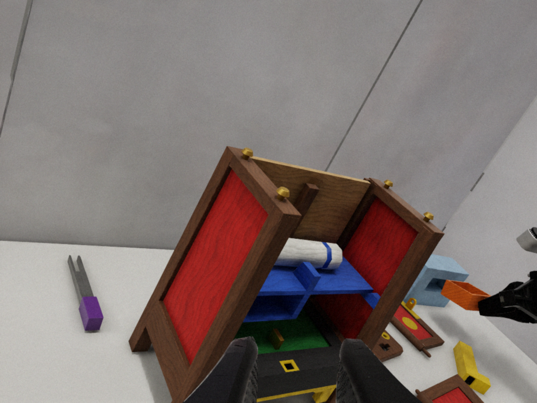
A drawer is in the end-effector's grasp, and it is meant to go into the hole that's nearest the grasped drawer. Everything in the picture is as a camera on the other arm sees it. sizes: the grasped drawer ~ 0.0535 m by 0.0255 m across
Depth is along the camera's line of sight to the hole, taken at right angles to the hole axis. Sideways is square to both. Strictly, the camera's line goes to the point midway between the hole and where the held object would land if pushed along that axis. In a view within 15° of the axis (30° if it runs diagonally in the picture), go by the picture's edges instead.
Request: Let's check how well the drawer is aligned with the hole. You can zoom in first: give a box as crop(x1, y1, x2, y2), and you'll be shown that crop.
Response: crop(400, 240, 500, 340)
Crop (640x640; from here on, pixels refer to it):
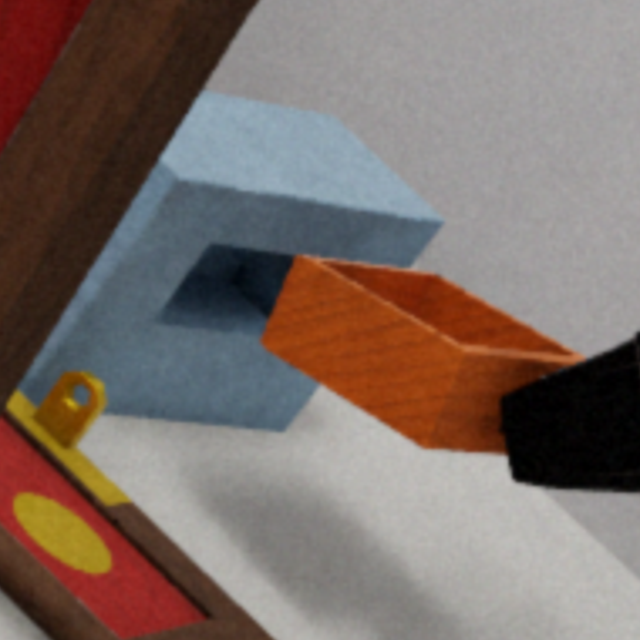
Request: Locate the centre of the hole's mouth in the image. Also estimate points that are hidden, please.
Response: (250, 292)
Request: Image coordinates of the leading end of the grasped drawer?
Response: (343, 305)
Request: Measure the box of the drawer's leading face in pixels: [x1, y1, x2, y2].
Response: [257, 252, 427, 356]
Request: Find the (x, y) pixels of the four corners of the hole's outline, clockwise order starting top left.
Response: (210, 242), (346, 263), (288, 340), (152, 322)
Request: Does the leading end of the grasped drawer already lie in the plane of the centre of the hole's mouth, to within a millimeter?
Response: no
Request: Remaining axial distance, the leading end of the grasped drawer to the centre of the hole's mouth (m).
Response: 0.0246 m
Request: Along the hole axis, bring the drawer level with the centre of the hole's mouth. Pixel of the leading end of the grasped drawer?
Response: (280, 241)
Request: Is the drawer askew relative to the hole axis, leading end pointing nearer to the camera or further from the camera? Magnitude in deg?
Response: further, 6°
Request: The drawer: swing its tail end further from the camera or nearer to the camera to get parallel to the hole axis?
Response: further
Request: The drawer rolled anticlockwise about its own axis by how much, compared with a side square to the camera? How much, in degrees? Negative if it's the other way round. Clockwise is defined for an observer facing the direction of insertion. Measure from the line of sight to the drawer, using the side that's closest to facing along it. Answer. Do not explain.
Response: 15
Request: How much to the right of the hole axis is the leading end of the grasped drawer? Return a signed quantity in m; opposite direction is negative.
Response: 0.0147
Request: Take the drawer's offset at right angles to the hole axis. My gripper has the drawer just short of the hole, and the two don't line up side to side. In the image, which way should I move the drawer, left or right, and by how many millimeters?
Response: Left, 14.7 mm
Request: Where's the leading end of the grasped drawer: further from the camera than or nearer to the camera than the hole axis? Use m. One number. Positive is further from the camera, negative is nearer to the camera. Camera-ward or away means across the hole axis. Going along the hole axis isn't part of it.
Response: -0.0095
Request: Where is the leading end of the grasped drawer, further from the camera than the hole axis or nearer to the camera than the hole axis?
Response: nearer
